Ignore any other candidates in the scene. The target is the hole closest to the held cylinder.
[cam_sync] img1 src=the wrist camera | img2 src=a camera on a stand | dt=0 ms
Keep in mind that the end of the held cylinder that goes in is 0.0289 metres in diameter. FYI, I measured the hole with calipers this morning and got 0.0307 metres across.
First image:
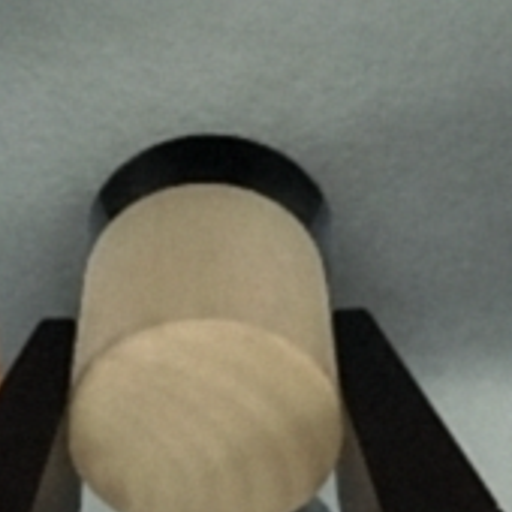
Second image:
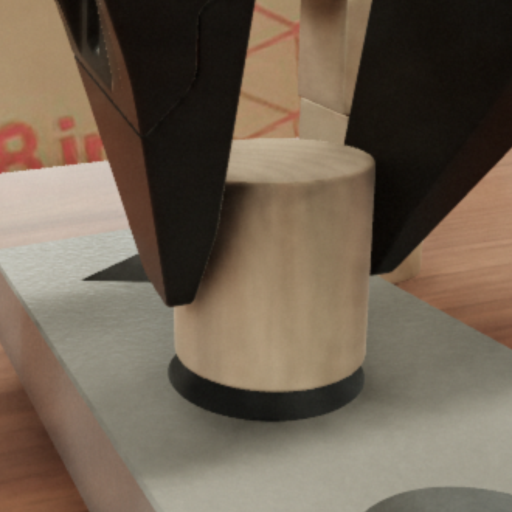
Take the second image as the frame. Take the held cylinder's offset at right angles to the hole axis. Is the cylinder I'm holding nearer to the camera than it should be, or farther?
It's nearer than it should be.
